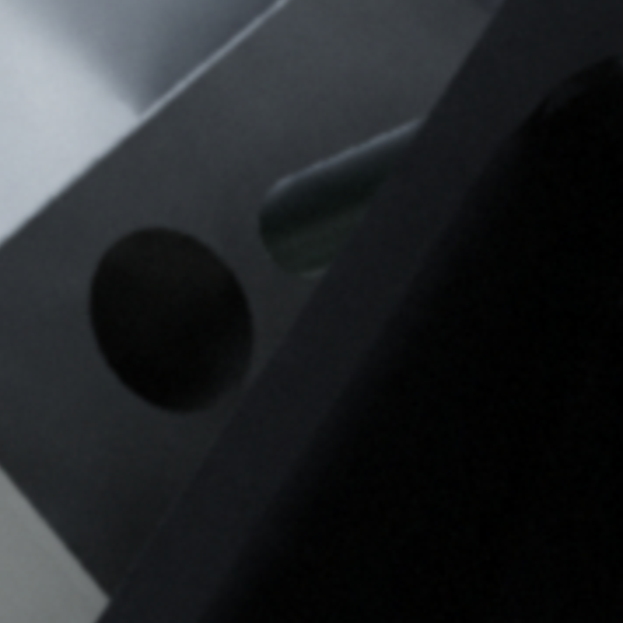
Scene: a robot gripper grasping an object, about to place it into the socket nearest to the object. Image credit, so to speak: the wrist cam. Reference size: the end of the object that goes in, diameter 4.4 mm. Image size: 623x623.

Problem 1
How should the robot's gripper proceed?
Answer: Swing the object's back end 9° up in the image and 12° away from the camera, pivoting on its leading end. Move the object 3.6 mm towards the camera. Then push it straight in.

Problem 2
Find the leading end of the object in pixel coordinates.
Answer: [290, 230]

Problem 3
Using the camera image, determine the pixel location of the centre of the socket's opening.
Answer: [173, 318]

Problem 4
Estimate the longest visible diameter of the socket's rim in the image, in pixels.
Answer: 193 px

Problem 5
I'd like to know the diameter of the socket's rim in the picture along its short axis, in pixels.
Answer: 153 px

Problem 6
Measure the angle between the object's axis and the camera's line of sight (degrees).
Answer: 35°

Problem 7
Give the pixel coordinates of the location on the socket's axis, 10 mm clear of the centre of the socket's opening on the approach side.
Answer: [312, 214]

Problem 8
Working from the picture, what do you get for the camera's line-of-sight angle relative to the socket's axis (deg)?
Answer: 42°

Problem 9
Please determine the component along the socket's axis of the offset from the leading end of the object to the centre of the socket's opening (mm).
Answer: 4.9 mm

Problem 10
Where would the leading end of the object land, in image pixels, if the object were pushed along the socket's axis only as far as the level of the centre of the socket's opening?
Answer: [225, 279]

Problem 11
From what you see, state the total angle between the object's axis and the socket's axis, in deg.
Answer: 15°
